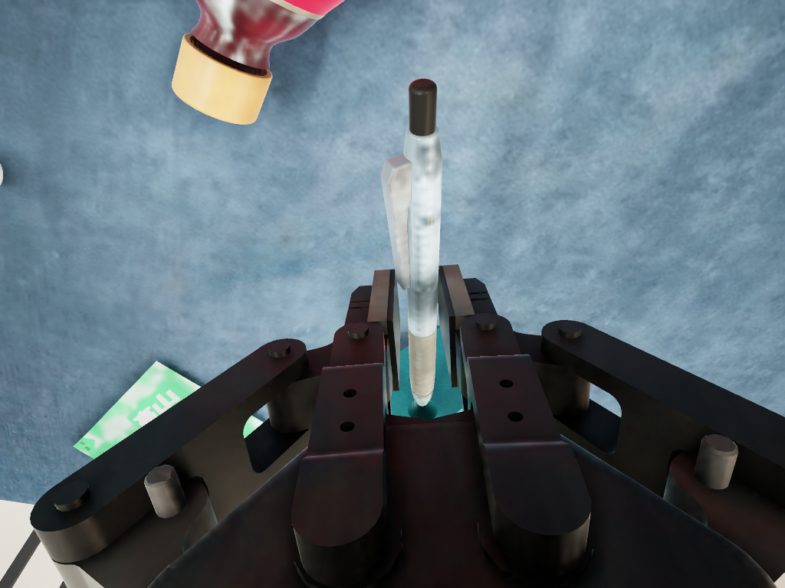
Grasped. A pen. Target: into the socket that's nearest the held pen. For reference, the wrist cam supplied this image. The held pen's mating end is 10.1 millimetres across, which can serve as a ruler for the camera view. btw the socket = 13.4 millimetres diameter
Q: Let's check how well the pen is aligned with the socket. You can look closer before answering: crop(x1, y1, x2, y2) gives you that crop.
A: crop(380, 310, 510, 440)
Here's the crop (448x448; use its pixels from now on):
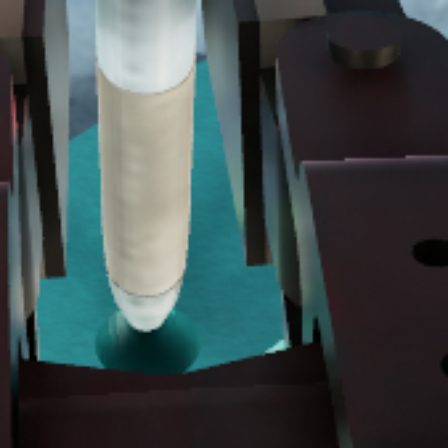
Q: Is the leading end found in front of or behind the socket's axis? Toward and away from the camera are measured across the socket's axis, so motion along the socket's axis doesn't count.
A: Behind
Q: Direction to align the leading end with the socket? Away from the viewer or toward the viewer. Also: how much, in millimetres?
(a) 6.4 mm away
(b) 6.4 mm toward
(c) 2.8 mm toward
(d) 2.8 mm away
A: c
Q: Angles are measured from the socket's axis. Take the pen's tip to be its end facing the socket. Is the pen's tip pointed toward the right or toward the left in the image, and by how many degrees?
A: Toward the left, 1.9°
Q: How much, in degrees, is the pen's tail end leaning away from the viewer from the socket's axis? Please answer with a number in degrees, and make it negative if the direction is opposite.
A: -16.5
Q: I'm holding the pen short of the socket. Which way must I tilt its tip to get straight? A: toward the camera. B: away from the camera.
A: A
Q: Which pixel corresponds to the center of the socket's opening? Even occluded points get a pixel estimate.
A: [147, 342]
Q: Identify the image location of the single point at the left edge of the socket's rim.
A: [94, 345]
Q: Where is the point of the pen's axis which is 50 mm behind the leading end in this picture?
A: [145, 84]
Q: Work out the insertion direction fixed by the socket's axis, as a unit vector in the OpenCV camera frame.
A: [0.08, 0.84, 0.54]
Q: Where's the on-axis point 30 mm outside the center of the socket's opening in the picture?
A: [135, 159]
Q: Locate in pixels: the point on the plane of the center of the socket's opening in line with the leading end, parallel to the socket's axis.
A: [146, 326]
